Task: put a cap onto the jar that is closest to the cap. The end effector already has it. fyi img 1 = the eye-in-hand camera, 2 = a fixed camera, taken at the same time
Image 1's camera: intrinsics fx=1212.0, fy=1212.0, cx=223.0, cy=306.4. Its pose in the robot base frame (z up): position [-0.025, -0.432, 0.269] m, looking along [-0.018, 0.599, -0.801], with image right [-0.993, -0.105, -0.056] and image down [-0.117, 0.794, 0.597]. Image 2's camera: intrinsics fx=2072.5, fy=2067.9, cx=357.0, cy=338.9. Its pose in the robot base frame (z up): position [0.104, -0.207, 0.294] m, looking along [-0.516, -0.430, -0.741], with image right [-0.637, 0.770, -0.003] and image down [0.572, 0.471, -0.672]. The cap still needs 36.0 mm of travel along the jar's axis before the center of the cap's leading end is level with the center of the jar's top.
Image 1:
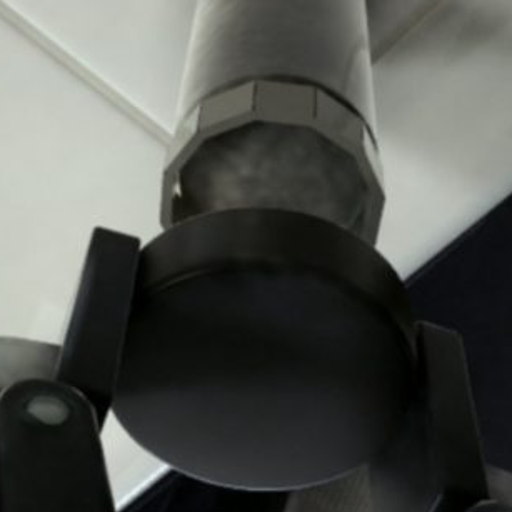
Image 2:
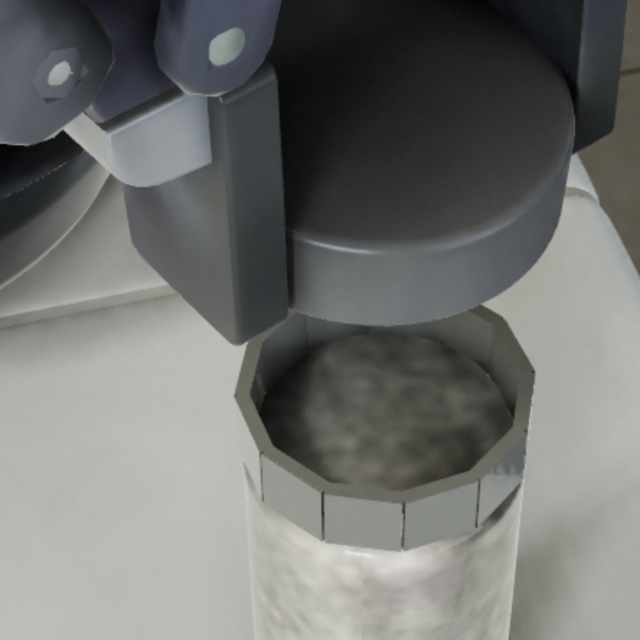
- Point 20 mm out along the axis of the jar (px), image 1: [267, 277]
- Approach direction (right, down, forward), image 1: [0.06, -0.60, 0.80]

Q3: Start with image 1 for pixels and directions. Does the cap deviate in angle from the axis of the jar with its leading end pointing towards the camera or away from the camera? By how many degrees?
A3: Towards, 4°

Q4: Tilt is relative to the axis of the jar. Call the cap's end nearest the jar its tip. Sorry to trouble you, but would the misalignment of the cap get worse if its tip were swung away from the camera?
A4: No
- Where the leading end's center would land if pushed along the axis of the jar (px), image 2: [371, 378]
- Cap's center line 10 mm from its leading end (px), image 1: [257, 374]
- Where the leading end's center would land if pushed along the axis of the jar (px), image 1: [268, 201]
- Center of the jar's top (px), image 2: [385, 382]
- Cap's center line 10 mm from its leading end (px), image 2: [376, 120]

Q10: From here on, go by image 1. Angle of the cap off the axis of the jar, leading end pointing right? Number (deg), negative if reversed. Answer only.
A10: 1
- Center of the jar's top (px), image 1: [270, 211]
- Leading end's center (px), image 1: [261, 328]
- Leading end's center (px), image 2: [371, 179]

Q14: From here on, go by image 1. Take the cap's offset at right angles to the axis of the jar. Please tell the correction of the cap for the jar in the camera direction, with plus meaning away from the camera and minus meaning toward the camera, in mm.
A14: +1.9 mm

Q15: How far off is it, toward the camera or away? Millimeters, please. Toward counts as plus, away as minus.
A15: +1.9 mm
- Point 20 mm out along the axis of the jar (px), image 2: [387, 276]

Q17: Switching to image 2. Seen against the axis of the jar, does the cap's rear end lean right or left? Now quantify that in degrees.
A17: Right, 3°

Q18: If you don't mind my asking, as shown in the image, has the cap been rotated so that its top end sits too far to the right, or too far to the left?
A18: Its top end sits 3° too far to the right.
